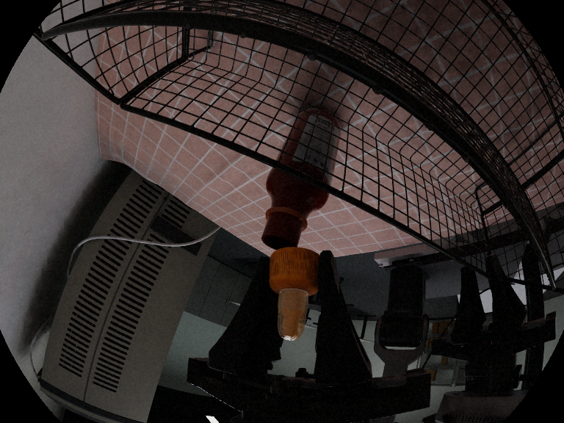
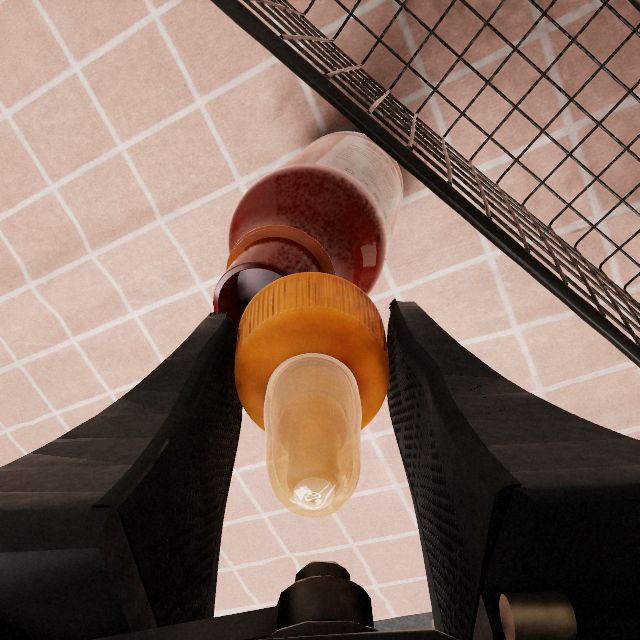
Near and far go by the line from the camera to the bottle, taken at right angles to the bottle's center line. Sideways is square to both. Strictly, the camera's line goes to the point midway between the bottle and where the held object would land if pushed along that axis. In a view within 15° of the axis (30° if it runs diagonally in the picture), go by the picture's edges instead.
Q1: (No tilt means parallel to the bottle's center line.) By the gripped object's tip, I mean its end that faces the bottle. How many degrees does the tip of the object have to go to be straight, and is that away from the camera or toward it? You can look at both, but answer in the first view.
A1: 8°, toward the camera

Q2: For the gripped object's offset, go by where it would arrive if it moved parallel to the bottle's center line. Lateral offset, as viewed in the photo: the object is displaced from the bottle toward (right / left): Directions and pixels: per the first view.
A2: Right

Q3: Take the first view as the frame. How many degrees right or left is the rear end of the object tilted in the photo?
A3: 9° right.

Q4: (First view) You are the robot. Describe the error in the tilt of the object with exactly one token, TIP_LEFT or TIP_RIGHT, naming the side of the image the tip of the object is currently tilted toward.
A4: TIP_LEFT

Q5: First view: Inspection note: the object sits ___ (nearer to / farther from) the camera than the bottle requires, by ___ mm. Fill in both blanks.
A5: Nearer to, 4 mm

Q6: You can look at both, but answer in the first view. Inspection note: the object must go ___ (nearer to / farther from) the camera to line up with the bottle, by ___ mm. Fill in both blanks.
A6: Farther from, 4 mm

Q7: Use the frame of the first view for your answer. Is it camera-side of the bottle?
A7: Yes.
